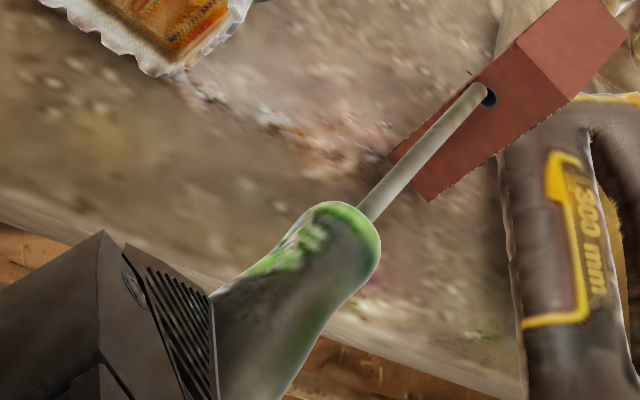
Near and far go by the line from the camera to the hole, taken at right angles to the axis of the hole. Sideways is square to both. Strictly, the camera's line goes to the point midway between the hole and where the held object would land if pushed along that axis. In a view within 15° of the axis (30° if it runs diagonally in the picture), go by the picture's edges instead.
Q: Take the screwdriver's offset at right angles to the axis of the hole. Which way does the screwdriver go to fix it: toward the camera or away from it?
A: Away from the camera, 1.9 mm.
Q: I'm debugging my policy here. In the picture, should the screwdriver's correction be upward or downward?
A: Downward
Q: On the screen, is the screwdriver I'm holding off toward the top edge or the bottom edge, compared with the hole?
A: top
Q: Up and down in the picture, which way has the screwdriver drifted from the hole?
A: Up
